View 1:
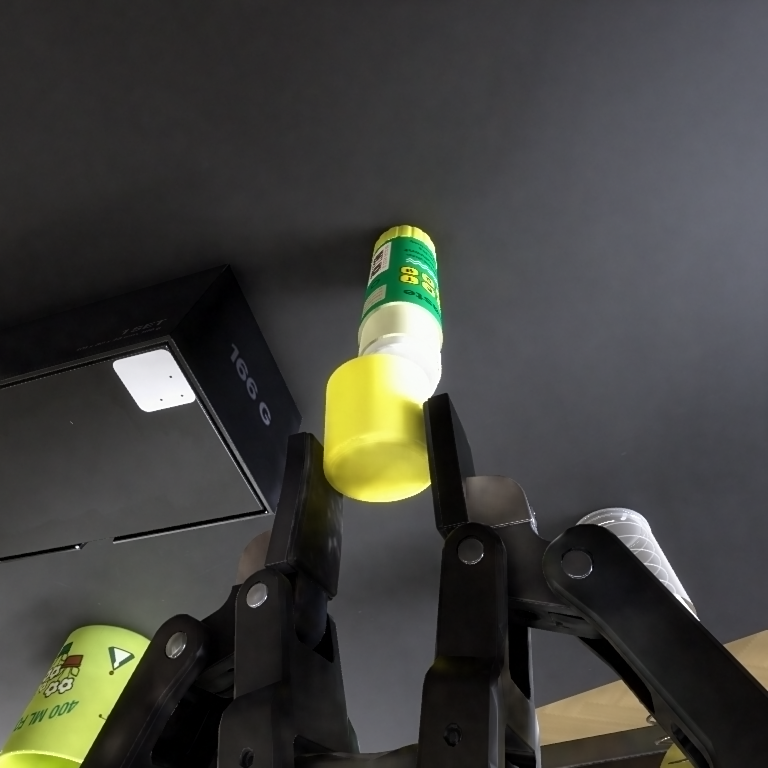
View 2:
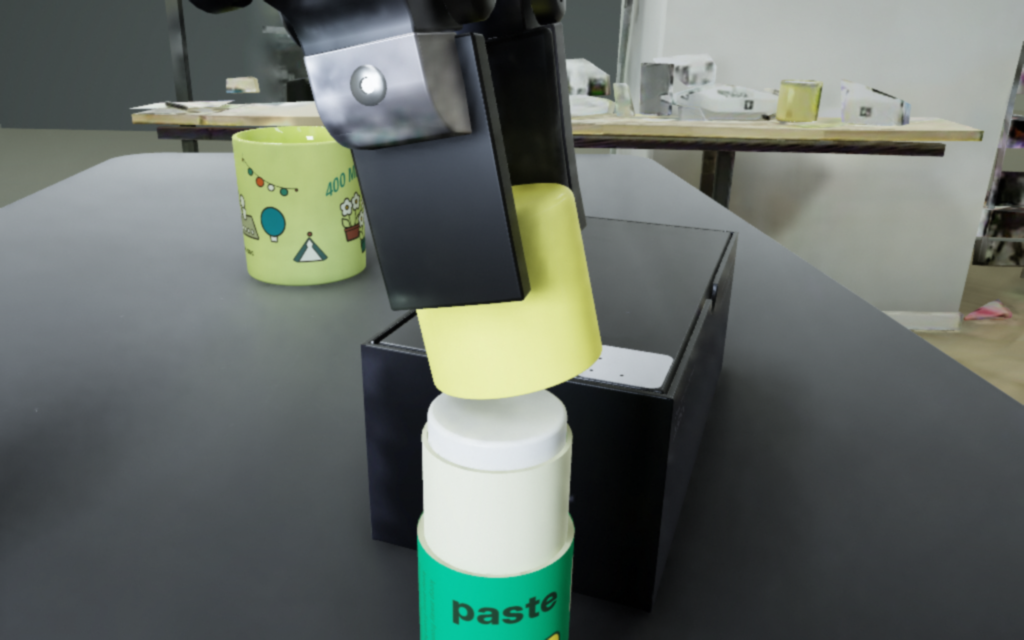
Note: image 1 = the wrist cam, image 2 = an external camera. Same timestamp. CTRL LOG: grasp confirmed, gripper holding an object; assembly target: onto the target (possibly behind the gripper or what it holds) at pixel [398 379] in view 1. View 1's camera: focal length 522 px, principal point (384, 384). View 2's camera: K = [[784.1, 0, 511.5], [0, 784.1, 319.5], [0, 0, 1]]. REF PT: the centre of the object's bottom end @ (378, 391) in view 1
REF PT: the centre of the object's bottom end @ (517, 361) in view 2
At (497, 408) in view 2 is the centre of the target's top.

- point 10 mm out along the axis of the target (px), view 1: (397, 397)
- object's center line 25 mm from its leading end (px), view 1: (381, 460)
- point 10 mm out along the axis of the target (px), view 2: (498, 356)
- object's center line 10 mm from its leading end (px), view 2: (506, 309)
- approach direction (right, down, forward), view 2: [-0.02, 0.93, 0.36]
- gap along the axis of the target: 0.7 cm
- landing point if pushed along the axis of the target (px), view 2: (516, 396)
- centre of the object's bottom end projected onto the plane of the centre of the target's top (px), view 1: (379, 379)

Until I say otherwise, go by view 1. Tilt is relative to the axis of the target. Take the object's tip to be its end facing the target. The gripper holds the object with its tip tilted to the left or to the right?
The tip is tilted to the left.

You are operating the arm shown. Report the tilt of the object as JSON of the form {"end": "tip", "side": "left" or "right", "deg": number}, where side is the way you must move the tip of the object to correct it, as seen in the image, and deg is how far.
{"end": "tip", "side": "right", "deg": 6}

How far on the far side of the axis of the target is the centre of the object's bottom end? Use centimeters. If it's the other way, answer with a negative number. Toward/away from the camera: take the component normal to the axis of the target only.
0.0

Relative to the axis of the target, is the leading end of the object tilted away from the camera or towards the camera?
towards

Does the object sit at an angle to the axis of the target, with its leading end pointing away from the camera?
no
